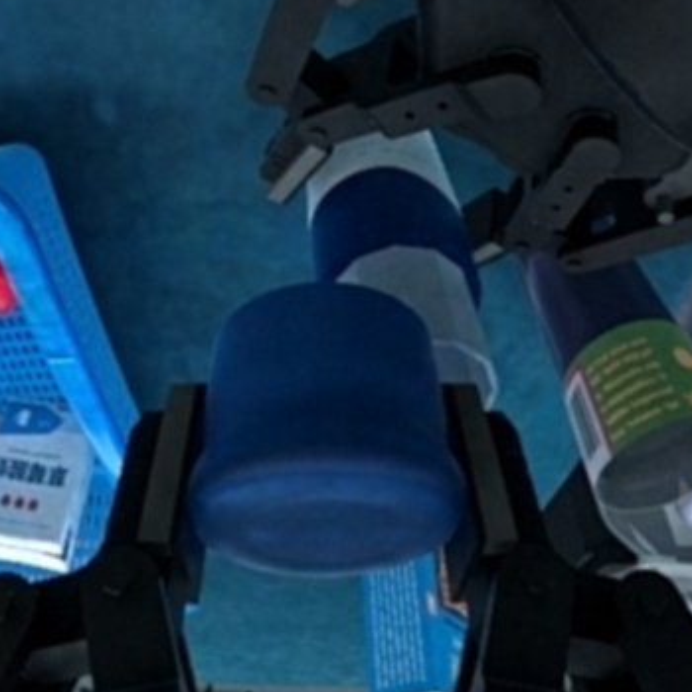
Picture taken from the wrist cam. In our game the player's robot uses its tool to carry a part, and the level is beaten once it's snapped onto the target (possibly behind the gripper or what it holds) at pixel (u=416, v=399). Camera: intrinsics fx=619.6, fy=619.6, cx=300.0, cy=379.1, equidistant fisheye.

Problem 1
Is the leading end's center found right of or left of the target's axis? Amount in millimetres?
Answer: 19.4 mm left

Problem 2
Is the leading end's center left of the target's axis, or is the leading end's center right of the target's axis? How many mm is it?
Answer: 19.4 mm left

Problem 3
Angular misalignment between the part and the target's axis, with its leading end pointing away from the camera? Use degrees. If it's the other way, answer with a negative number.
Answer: -6

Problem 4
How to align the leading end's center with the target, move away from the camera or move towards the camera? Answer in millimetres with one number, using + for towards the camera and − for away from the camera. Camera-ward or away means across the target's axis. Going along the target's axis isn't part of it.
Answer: -21.7

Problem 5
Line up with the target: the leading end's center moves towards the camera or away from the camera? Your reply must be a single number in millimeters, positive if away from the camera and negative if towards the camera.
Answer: 21.7
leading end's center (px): x=323, y=361
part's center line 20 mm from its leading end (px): x=325, y=445
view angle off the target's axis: 50°
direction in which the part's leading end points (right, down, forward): [0.00, -0.80, 0.61]
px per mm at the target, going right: 4.2
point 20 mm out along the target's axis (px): x=427, y=469
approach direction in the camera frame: [0.00, -0.73, 0.68]
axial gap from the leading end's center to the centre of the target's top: 5.8 mm
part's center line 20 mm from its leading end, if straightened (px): x=326, y=439
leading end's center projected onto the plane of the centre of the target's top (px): x=322, y=342
